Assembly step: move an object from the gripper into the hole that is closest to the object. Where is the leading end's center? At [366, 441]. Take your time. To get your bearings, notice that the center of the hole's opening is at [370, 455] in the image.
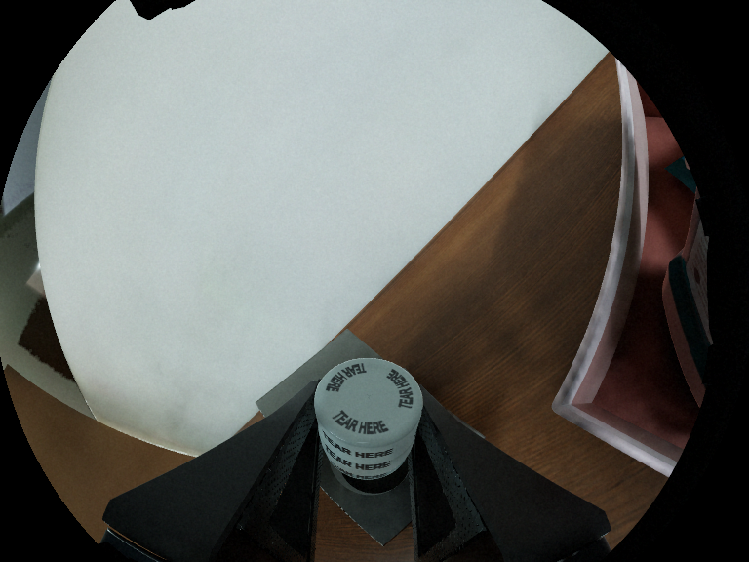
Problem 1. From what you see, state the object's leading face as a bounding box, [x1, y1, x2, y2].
[324, 407, 409, 480]

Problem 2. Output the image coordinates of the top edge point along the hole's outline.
[370, 417]

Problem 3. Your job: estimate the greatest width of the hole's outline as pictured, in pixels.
83 px

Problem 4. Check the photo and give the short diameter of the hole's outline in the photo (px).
77 px

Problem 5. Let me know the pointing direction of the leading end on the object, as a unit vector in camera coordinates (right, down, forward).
[-0.04, 0.86, 0.51]

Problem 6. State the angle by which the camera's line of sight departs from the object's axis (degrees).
24 deg

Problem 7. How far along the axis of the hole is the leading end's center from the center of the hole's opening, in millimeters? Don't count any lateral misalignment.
Can't tell exactly when looking along the axis: roughly 9 to 21 mm. A side view would settle it.

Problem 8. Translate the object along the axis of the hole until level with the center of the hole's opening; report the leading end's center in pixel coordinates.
[369, 445]

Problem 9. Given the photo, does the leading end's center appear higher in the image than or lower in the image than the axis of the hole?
higher

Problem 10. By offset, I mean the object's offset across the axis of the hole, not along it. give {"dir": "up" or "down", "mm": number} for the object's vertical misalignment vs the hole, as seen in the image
{"dir": "up", "mm": 4.4}

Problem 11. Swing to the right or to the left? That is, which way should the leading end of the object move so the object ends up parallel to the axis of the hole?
right

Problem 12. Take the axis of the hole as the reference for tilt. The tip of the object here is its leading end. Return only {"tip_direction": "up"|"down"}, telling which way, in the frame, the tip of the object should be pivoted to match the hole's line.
{"tip_direction": "up"}

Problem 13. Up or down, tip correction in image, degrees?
Up 15°
